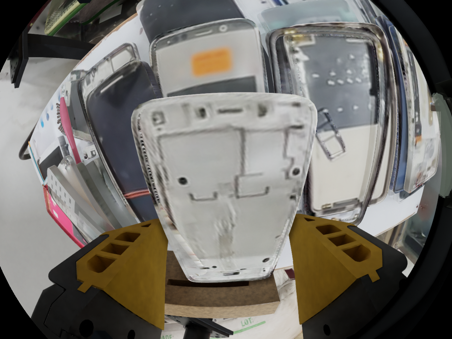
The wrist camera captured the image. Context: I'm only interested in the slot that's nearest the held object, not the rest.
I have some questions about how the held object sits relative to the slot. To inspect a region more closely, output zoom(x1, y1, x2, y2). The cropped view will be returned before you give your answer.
zoom(70, 30, 350, 310)
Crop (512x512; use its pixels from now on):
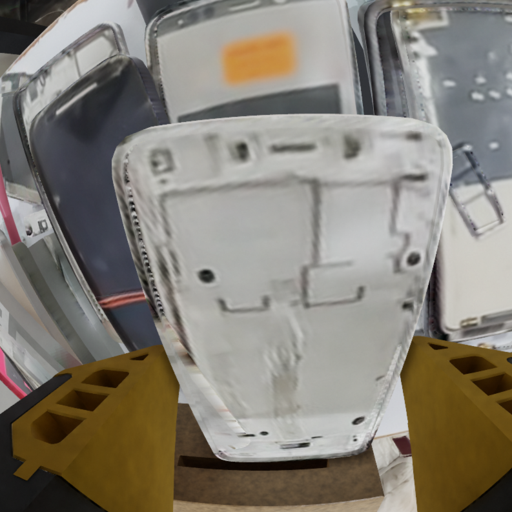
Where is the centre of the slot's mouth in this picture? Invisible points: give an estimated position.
[251, 464]
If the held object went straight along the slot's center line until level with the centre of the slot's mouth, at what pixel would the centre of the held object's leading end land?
[292, 457]
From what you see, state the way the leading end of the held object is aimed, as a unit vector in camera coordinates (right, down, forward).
[0.03, 0.86, 0.51]
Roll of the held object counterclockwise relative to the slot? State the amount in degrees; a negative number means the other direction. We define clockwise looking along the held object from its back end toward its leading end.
1
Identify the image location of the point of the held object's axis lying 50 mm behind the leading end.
[291, 405]
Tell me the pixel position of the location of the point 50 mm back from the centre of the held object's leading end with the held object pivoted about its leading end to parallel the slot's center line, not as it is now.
[288, 389]
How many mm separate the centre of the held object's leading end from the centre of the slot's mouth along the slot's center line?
1 mm
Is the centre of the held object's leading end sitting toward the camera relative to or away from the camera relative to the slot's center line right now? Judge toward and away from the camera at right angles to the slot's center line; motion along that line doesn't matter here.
away
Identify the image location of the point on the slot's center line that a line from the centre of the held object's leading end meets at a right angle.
[251, 463]
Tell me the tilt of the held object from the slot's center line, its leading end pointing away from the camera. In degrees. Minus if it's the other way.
9
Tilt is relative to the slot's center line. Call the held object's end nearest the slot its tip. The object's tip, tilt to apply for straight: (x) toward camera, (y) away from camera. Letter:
x
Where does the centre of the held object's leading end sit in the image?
[292, 456]
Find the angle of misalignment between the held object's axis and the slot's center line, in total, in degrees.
9°
